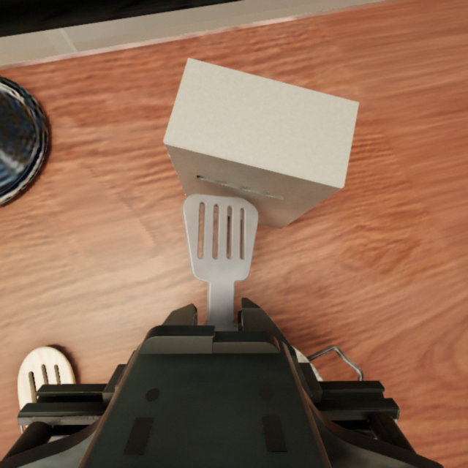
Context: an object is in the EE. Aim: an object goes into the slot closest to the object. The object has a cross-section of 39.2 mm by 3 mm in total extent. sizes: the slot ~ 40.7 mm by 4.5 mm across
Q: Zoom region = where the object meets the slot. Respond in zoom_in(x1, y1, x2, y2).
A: zoom_in(80, 150, 310, 380)
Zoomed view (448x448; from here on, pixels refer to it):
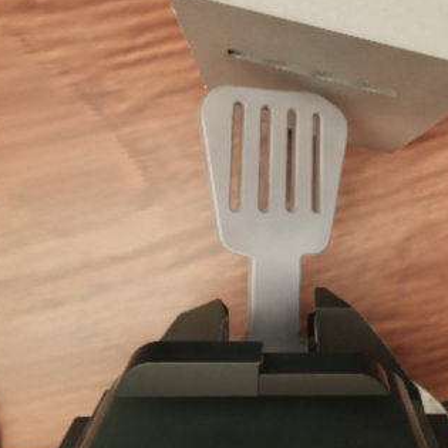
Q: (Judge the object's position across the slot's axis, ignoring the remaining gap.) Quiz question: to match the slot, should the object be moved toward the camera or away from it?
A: Toward it
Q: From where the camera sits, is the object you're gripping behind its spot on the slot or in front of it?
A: Behind
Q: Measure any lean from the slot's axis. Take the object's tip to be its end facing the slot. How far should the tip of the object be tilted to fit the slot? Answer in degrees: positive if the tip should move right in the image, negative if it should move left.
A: +12.4°
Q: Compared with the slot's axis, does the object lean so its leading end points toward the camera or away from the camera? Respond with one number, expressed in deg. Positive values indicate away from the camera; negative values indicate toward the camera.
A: -0.5
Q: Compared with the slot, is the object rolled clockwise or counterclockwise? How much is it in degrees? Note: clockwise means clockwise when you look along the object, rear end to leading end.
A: 23.8° clockwise
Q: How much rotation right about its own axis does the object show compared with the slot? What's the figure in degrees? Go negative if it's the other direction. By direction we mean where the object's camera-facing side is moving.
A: +23.8
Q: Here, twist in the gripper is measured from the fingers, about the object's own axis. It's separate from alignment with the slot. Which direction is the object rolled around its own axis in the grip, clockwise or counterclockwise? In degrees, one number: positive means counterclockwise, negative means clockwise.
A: -24.8
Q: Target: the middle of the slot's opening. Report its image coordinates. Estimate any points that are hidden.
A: [314, 73]
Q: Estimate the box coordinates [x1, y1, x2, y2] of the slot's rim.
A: [226, 48, 402, 97]
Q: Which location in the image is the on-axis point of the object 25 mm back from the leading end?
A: [275, 190]
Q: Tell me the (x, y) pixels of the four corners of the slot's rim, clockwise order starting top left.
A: [226, 48], [402, 92], [397, 97], [228, 55]
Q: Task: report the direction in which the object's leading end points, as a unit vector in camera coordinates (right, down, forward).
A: [0.02, -0.99, 0.13]
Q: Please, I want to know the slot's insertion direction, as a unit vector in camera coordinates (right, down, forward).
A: [0.23, -0.96, 0.15]
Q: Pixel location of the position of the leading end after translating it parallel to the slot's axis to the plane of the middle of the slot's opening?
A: [281, 77]
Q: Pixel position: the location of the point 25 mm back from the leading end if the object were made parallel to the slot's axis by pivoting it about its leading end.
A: [253, 187]
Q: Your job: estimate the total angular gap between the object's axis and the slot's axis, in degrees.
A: 12.4
